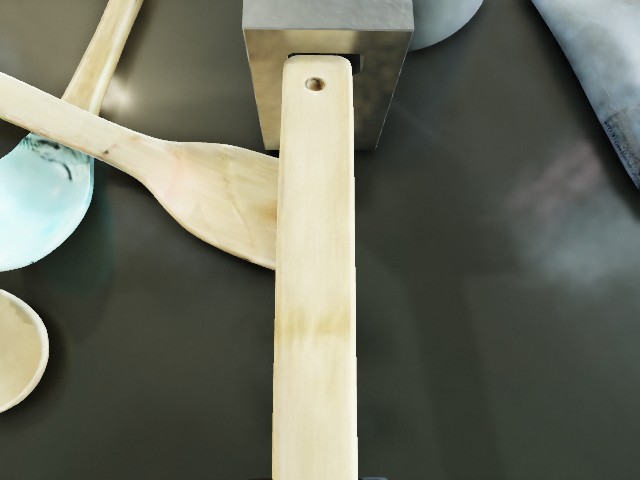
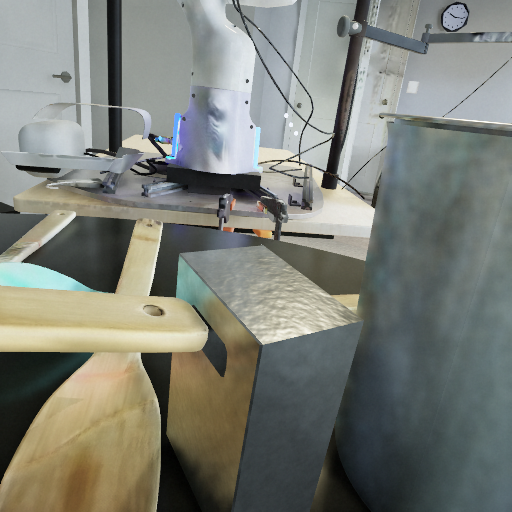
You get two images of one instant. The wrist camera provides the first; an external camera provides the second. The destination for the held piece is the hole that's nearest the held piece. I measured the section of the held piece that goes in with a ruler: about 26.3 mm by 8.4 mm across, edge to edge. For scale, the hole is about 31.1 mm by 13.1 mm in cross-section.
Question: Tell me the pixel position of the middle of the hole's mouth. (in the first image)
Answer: (324,64)
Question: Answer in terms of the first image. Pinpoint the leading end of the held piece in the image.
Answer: (317,60)
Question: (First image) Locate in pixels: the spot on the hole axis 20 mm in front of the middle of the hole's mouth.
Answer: (325,108)
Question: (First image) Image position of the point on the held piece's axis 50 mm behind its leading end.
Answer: (317,166)
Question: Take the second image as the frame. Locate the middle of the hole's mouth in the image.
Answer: (206,338)
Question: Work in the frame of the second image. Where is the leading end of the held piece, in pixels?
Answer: (198,323)
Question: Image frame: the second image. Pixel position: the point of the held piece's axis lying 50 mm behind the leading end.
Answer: (35,323)
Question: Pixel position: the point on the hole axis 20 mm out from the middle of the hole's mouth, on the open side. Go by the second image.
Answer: (149,351)
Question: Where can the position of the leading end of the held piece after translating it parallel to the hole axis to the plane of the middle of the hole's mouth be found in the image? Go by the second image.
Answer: (204,322)
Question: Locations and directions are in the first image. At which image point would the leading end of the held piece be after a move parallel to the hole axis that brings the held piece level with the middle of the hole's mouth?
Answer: (317,55)
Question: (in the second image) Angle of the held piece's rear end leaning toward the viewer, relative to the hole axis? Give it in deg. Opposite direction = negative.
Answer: 6
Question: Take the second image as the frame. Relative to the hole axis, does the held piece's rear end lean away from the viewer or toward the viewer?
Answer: toward
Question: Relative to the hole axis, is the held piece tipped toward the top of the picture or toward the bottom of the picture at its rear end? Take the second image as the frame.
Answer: up
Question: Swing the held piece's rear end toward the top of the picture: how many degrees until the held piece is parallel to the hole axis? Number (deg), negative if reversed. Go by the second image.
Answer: -9
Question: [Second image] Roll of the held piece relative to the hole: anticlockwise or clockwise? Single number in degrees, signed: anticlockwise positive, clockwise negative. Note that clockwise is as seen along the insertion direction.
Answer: 1
